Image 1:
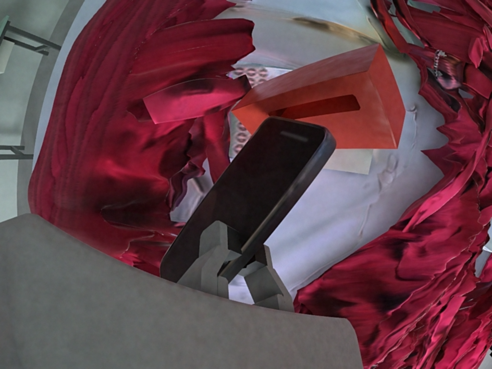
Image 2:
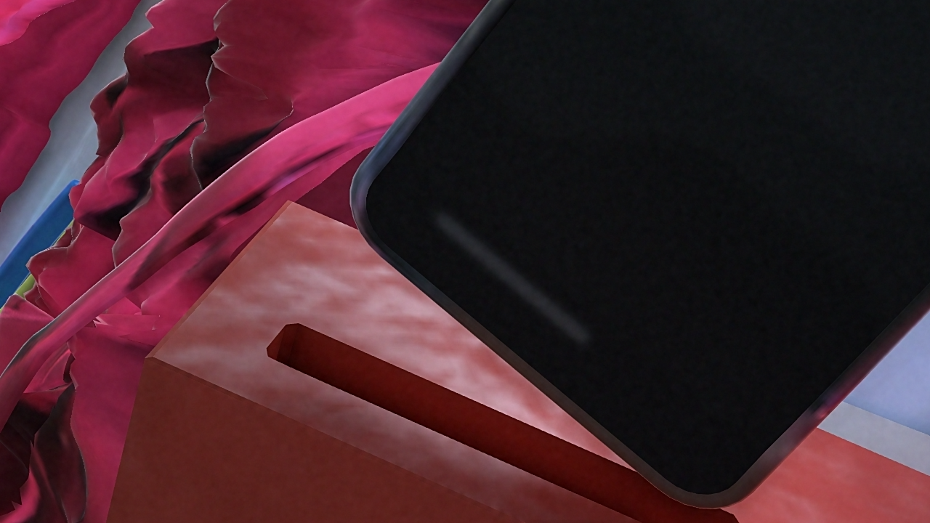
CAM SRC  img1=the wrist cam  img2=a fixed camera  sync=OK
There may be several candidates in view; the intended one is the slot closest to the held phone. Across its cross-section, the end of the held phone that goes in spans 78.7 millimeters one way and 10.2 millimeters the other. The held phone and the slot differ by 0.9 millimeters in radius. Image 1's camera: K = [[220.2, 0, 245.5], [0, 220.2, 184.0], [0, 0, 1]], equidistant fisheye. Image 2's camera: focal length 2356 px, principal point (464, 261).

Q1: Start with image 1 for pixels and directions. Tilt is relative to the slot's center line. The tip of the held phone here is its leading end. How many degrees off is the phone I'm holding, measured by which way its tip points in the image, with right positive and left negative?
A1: 2°
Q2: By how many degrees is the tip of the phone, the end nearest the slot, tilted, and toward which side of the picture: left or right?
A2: 2° to the right
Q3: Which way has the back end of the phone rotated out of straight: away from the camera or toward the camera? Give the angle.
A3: Away from the camera, 21°
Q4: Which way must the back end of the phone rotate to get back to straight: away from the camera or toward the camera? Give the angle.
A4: Toward the camera, 21°
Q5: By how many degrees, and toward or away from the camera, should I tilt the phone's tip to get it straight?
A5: 21 degrees, away from the camera.
